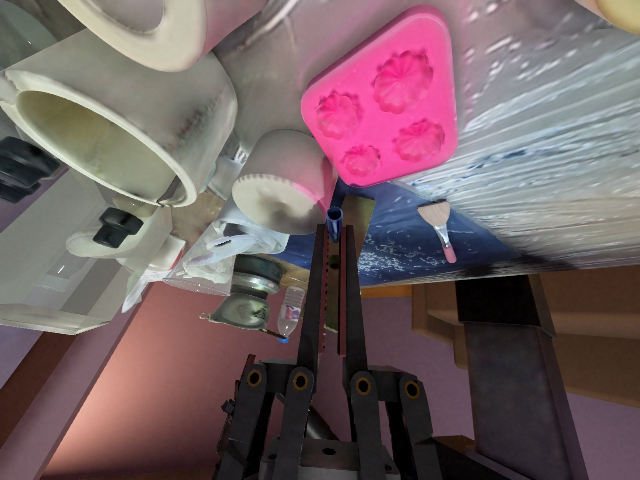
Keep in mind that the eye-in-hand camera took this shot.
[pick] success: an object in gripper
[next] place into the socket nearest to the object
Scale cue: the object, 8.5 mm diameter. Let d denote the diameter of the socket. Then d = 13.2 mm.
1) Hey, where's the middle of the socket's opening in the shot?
(335, 261)

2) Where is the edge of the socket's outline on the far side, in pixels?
(335, 254)

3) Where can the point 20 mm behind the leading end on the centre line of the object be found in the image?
(335, 228)

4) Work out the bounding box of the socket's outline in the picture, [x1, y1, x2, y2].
[327, 254, 343, 269]

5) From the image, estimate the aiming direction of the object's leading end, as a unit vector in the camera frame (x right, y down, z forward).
[0.09, 0.33, 0.94]

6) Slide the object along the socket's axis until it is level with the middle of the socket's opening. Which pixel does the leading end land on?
(335, 256)

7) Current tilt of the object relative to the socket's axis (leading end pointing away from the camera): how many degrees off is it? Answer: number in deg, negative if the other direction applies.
8

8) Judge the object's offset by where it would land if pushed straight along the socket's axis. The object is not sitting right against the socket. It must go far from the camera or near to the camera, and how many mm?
Near to the camera, by 4.4 mm.

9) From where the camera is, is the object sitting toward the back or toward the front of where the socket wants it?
back
